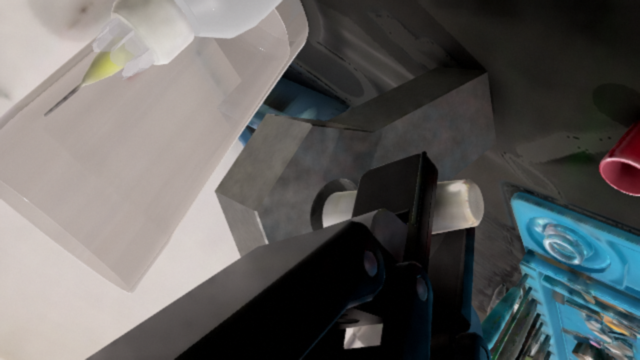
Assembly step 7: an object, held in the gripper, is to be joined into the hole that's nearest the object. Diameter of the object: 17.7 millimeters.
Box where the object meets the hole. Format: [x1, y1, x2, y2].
[200, 40, 520, 360]
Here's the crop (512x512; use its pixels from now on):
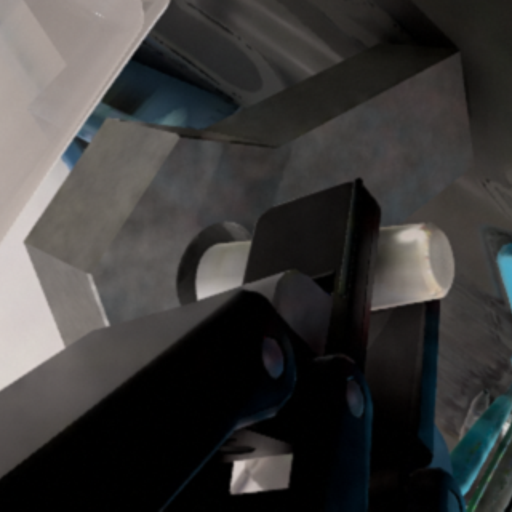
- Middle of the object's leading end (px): (223, 289)
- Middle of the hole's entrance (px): (219, 273)
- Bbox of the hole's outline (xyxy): [176, 222, 258, 324]
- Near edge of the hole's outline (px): (181, 257)
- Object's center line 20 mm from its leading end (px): (312, 277)
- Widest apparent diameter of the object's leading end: 92 px
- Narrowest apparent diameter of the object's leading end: 55 px
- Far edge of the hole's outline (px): (253, 288)
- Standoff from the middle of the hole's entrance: 4 mm
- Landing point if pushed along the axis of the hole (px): (210, 284)
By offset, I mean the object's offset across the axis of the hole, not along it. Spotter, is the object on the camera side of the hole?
Yes
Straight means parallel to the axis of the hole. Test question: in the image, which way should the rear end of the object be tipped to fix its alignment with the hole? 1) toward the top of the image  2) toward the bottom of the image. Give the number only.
2
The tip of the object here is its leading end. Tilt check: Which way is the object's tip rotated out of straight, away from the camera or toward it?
The tip is rotated 6° toward the camera.
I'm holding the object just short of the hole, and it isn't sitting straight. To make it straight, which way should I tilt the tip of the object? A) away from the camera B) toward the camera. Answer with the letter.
A
